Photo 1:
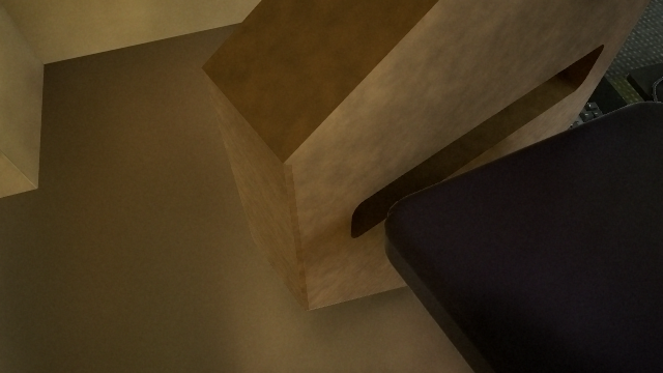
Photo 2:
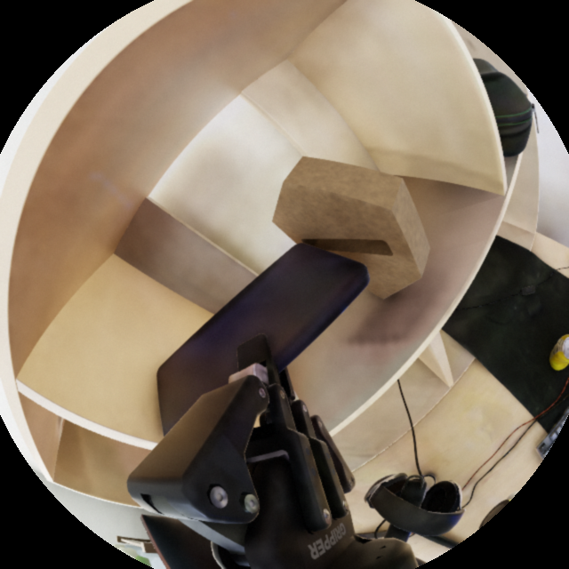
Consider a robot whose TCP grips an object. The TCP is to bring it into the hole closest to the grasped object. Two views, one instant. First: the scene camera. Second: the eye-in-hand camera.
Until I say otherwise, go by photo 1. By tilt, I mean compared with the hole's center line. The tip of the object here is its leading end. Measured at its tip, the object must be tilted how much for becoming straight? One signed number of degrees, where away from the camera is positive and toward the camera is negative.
-18°
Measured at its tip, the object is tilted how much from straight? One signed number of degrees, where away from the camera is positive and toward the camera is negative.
+18°
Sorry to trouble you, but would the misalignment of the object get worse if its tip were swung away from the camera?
Yes
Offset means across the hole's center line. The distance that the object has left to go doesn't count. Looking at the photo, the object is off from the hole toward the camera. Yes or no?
Yes
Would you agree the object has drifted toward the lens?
Yes
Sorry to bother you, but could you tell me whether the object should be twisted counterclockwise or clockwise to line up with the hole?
Counterclockwise
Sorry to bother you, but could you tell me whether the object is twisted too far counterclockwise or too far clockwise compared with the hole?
Clockwise
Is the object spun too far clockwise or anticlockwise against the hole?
clockwise
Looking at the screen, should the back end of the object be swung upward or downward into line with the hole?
downward
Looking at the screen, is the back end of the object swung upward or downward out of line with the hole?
upward
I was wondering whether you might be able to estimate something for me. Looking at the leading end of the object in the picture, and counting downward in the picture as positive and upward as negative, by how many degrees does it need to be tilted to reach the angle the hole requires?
-2°
